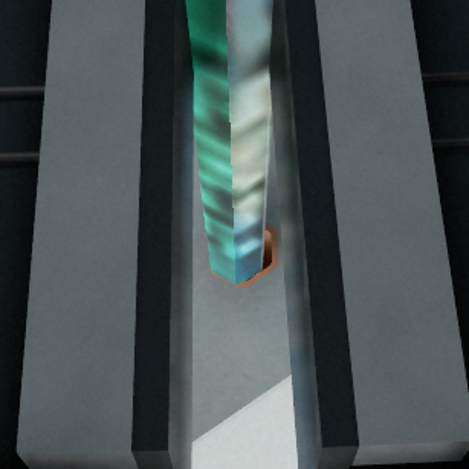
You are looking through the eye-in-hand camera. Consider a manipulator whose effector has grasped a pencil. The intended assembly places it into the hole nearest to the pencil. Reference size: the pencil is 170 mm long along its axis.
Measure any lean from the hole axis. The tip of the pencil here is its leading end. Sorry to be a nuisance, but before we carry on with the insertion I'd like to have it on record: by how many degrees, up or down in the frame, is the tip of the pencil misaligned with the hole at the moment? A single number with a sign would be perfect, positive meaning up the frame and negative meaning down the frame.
+7°
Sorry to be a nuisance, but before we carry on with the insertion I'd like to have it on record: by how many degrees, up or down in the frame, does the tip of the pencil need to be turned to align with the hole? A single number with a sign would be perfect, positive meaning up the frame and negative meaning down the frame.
-7°
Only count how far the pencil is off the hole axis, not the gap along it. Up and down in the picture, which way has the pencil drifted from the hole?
Down
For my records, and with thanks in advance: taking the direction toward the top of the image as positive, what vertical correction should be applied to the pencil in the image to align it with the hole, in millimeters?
+2.0 mm
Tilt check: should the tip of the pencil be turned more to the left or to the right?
right
